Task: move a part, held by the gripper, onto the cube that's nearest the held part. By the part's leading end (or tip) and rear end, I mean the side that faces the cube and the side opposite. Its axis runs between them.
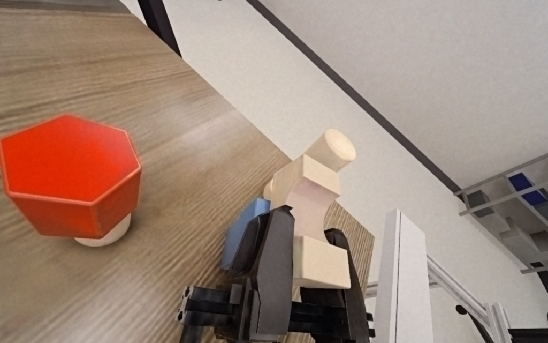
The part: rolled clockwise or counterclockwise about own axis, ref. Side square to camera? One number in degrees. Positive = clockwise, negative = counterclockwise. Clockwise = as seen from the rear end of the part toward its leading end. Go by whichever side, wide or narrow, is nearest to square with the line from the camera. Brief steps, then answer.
Across its leading end, its midline runs from (286, 284) to (290, 182)
Square to the camera, that would run from (307, 279) to (271, 178)
So it's rolled about 30° clockwise
Answer: 30
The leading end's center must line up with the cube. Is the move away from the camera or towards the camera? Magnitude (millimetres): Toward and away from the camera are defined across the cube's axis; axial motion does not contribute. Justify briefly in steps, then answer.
Leading end at (288, 226), cube at (276, 223)
Gap along the axis ≈ 6.0 mm
Pushed straight on, it lands at (283, 229)
Its miss has a component of 2.8 px away from the camera
Scale that way ≈ 1.3 px/mm
Offset = 2.8 / 1.3 = 2.2 mm
Answer: Towards, 2.2 mm
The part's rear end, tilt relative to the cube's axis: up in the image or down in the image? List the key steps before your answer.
Leading end at (288, 226)
20 mm back along its center line: (313, 217)
If it were straight, that would be at (309, 212)
The difference has a component of 6.0 px down in the image
At about 1.98 px/mm, that's 6.0 / 1.98 = 3.0 mm
Its rear end leans asin(3.0 / 20) = 9° that way, so its leading end points up in the image
Answer: Down
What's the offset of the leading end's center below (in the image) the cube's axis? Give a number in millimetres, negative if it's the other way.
5.5
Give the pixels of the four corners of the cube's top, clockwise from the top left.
(255, 195), (295, 207), (297, 253), (251, 243)
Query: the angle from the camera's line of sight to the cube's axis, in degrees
38 deg
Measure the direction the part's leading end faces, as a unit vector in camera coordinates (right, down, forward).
[-0.60, 0.41, 0.69]
